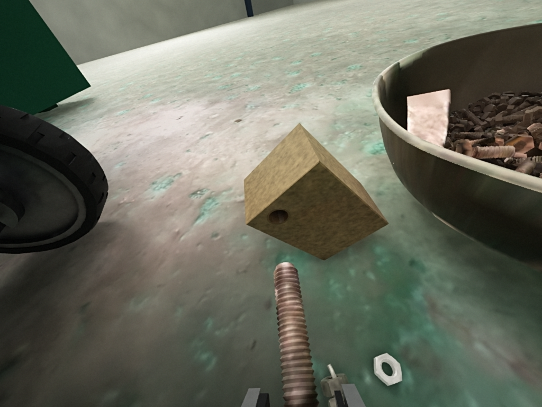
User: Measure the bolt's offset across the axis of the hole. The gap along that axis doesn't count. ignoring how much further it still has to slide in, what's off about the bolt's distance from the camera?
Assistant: it's too close
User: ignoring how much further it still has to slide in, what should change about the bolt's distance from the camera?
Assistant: make it farther
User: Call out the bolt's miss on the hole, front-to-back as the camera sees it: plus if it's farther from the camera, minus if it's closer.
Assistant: -3.8 mm
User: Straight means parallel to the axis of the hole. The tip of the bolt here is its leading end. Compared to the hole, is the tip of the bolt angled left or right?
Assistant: Right.
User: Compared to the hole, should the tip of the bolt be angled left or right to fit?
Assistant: Left.
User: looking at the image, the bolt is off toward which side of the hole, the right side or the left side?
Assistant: the left side
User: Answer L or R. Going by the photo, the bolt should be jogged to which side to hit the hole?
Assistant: R
